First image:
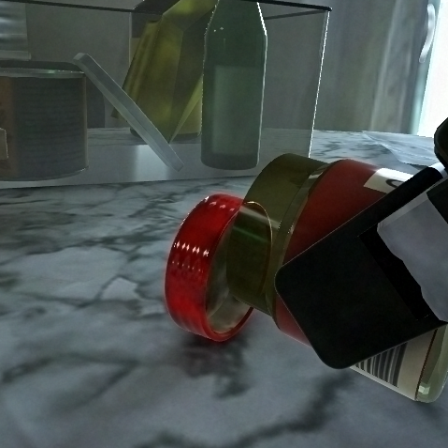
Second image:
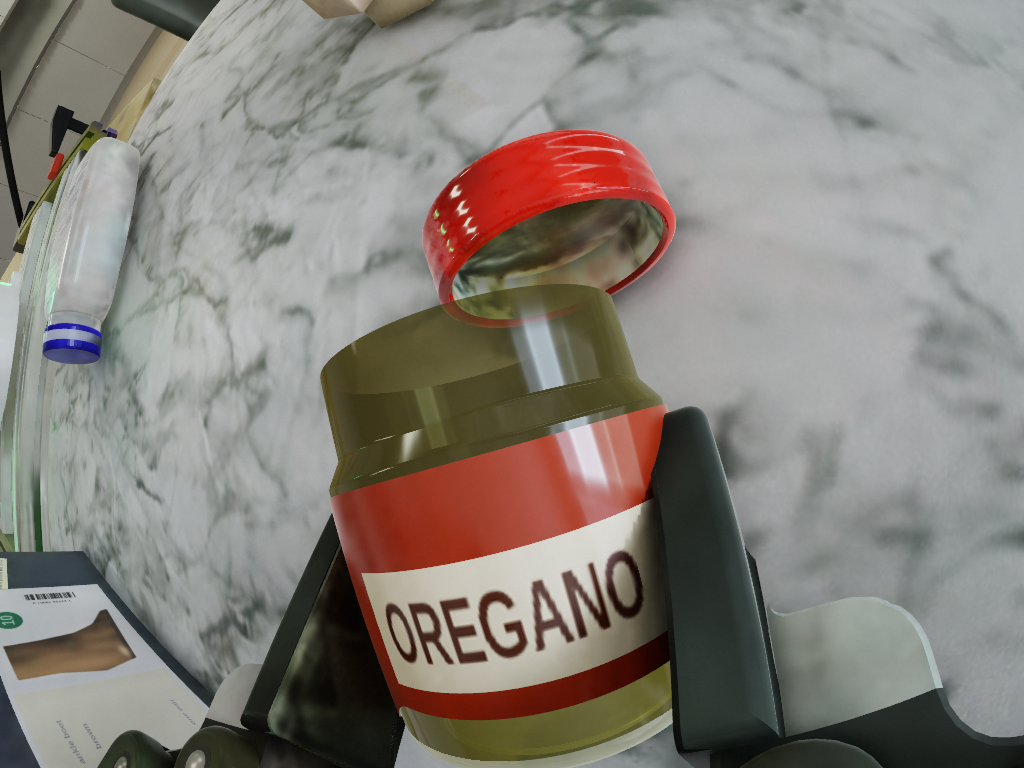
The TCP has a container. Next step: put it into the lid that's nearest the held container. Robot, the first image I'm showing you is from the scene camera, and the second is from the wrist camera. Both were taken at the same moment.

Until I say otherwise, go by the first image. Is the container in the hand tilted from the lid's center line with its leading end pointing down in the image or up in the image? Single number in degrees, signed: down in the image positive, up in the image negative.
-6
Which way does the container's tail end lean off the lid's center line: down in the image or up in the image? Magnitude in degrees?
down, 6°
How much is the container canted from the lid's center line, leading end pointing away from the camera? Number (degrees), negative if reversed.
1
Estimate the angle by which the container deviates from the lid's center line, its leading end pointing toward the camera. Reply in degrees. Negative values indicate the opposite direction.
-1
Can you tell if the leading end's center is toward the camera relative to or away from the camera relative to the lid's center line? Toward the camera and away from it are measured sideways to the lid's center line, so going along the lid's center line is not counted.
toward
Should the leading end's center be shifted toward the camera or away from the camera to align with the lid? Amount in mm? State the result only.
away, 19.4 mm
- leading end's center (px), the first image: (271, 228)
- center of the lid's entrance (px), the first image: (241, 271)
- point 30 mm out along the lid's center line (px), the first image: (335, 300)
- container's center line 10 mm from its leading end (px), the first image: (305, 241)
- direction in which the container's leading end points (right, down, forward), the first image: [-0.80, -0.29, 0.52]
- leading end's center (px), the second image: (468, 348)
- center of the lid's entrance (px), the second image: (562, 270)
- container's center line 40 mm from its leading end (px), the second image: (551, 633)
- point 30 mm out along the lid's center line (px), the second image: (624, 433)
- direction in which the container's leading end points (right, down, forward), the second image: [-0.27, -0.95, 0.16]
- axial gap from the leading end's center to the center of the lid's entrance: 14.2 mm
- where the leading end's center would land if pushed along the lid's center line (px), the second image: (443, 261)
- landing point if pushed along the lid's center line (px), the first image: (224, 217)
